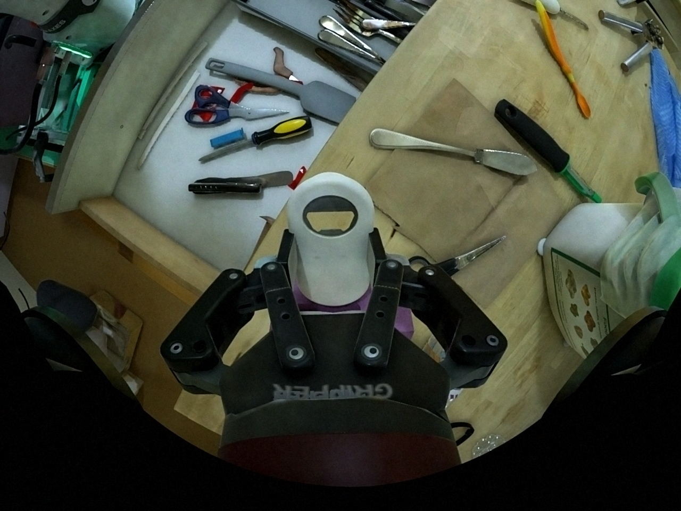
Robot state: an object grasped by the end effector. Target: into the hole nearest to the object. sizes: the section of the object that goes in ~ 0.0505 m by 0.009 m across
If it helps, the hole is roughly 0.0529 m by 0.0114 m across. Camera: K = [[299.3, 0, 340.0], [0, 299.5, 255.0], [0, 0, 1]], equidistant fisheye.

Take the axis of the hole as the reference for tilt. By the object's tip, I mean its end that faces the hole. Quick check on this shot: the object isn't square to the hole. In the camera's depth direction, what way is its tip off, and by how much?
Toward the camera, 5°

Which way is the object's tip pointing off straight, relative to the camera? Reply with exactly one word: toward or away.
toward

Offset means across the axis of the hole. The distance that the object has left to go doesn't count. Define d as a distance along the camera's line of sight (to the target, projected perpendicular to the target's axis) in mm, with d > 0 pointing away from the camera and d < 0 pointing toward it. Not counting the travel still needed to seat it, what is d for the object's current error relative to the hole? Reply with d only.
4.7

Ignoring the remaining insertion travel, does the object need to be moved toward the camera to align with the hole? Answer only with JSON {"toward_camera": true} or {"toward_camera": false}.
{"toward_camera": true}

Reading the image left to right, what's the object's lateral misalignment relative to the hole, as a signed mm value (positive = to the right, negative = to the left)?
+7.3 mm
